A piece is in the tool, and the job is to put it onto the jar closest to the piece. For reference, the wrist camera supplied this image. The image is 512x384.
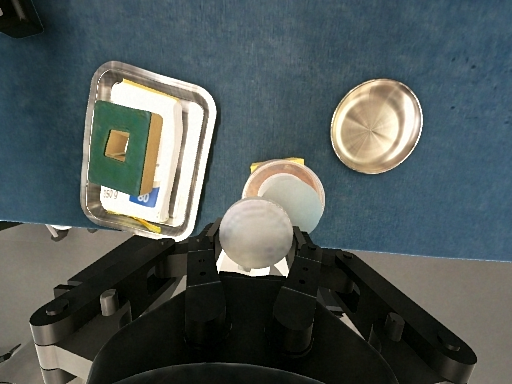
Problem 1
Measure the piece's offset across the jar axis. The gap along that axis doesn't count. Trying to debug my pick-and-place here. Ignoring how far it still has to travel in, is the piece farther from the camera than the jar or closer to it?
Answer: Farther
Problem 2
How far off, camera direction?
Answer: 7 mm too far from the camera.
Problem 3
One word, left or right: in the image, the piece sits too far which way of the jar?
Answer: left
